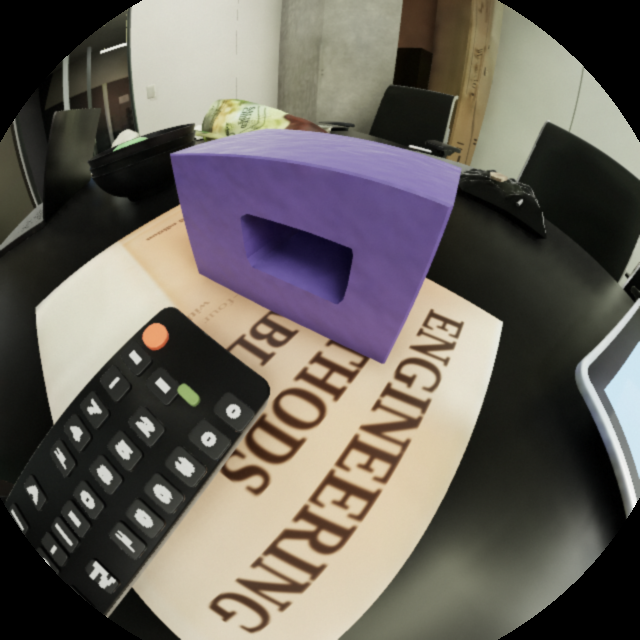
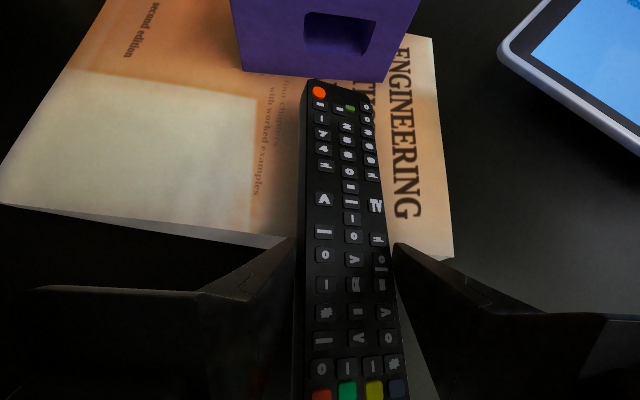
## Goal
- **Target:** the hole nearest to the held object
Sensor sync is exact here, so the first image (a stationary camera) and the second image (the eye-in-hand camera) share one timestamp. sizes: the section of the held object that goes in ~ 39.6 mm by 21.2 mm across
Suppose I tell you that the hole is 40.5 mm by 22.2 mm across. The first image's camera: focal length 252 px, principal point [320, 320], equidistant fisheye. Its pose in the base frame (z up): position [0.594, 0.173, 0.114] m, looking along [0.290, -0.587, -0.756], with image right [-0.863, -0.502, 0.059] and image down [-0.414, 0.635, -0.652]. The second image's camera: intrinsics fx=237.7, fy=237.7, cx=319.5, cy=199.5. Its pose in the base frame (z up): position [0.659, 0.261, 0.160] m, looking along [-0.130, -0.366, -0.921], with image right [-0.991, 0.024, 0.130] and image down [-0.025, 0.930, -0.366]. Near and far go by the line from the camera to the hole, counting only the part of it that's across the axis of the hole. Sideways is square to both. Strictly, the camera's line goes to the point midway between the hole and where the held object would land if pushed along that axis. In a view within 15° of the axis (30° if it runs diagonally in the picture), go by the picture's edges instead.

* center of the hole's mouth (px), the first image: [289, 257]
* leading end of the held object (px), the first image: [220, 354]
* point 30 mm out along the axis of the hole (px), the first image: [221, 318]
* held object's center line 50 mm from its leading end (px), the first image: [111, 483]
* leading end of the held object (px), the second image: [333, 97]
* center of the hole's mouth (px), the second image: [337, 36]
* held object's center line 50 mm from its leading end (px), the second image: [337, 173]
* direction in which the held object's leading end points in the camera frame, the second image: [-0.02, -0.94, 0.35]
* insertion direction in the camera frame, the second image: [-0.02, -0.93, 0.37]
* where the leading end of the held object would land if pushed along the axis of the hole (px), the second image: [331, 56]
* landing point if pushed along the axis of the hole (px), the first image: [287, 287]
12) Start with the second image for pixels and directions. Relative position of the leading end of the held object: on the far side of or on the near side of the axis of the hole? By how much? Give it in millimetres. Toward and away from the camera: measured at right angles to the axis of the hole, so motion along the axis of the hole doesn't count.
far side, 12.6 mm
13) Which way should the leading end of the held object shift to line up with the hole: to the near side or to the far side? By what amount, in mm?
near side, 12.6 mm
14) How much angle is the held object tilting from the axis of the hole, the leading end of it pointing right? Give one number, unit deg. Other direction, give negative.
1
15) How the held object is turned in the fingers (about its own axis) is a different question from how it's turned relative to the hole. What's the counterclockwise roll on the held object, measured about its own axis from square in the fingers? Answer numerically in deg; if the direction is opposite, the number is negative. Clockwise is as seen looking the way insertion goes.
-20
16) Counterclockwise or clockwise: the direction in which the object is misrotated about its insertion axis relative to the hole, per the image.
clockwise
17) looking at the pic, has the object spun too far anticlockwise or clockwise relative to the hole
clockwise
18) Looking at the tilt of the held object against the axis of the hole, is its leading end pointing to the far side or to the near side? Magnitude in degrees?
near side, 1°
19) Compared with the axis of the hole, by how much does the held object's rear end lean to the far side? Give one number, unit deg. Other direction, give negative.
1
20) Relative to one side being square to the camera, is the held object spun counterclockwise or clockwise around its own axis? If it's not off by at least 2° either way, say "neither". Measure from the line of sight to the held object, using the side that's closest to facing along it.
clockwise
